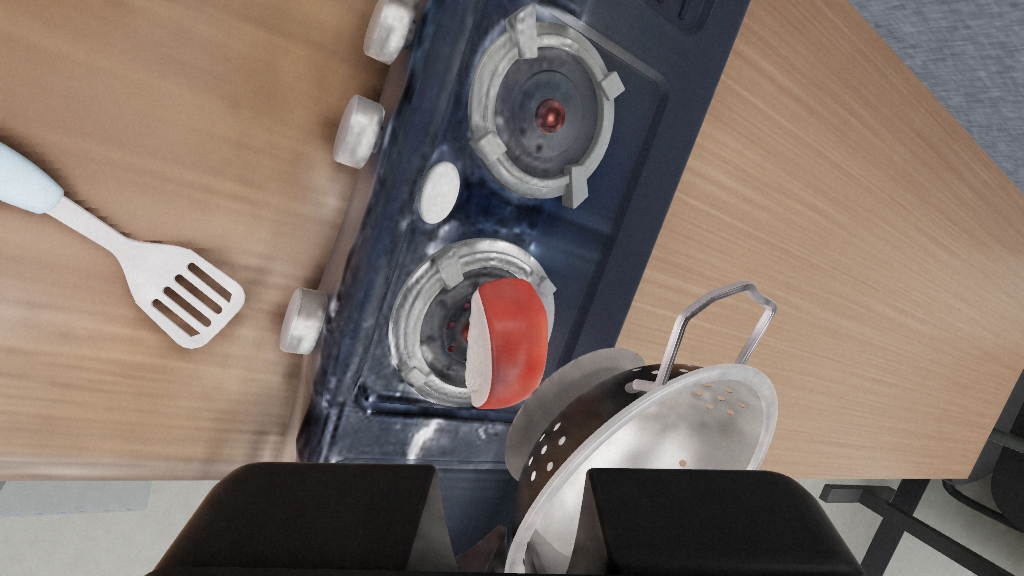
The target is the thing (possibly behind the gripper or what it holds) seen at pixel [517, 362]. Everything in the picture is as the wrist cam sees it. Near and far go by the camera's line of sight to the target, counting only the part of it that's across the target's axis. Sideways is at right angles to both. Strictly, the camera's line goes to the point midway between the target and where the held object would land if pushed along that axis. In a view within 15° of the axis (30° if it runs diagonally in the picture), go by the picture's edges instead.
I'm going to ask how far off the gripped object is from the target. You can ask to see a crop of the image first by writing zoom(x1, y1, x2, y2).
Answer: zoom(450, 320, 690, 560)
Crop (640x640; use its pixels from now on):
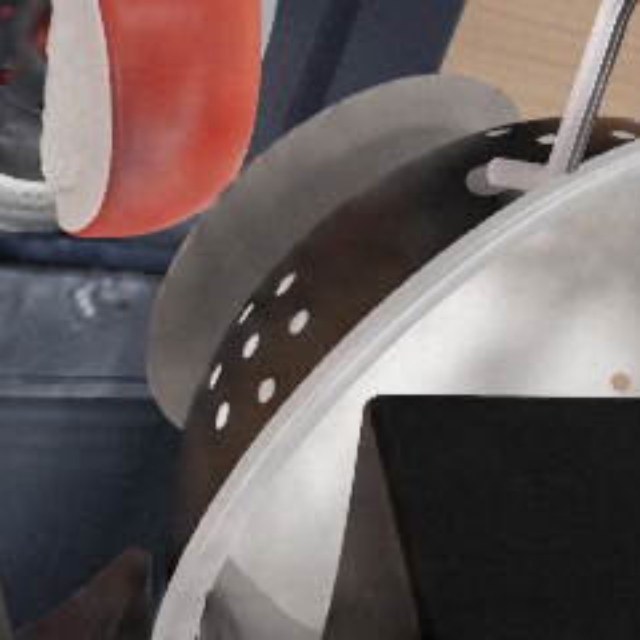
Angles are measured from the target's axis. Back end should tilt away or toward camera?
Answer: toward
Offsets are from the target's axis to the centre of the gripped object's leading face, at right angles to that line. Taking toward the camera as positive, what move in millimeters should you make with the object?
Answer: 5.5 mm
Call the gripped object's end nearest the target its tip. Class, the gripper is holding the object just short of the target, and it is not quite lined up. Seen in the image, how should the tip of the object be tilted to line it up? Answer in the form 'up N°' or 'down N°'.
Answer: down 7°
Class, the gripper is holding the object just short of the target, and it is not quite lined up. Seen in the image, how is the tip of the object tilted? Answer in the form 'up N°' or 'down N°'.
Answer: up 7°
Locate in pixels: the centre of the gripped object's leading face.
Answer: [348, 265]
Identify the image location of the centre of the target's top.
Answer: [180, 113]
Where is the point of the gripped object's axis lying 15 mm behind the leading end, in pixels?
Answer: [418, 346]
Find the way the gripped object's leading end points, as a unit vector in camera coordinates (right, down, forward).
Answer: [-0.47, -0.47, 0.75]
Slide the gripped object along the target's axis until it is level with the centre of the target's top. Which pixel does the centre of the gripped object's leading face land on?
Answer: [198, 135]
